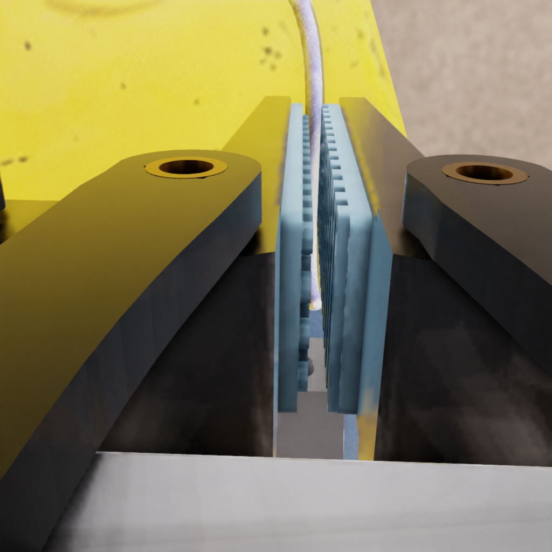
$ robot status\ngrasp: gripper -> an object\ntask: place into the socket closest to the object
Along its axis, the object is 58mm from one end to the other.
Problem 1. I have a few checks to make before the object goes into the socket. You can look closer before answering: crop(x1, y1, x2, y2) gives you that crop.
crop(160, 130, 450, 420)
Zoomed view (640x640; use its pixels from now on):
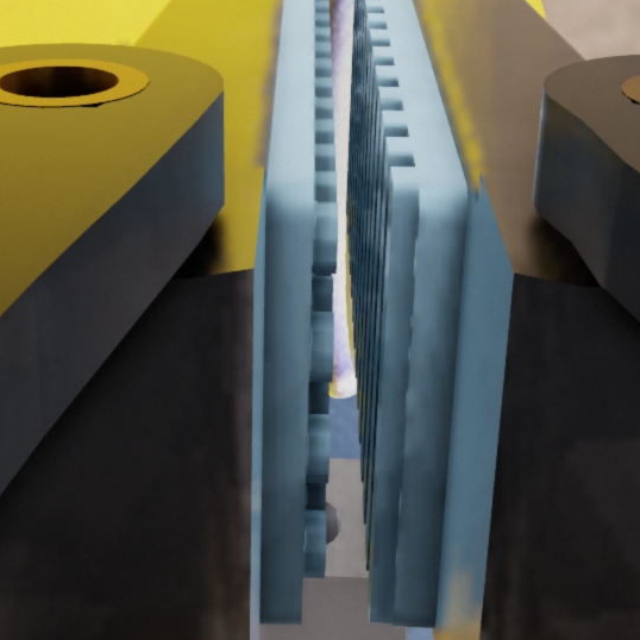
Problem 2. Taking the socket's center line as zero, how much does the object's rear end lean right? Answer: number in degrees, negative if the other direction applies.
1
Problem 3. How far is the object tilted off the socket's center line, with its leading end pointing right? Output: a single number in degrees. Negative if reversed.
-1
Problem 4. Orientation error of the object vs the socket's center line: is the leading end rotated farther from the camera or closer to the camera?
Closer
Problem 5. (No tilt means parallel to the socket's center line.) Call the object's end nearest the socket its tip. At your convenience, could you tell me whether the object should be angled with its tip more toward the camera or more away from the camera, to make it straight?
Away
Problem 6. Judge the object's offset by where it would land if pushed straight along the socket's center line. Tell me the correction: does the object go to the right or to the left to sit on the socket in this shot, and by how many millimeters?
To the left, 4 millimeters
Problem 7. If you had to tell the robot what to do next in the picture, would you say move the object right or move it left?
I'd say move it left.
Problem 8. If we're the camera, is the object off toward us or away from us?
toward us
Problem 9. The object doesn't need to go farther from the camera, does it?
Yes, it does.
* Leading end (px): x=342, y=393
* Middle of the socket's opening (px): x=302, y=523
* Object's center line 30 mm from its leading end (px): x=337, y=66
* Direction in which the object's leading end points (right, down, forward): [0.04, 0.90, 0.42]
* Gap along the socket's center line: 20 mm
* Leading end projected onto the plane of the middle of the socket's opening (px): x=346, y=551
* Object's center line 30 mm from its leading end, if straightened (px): x=334, y=95
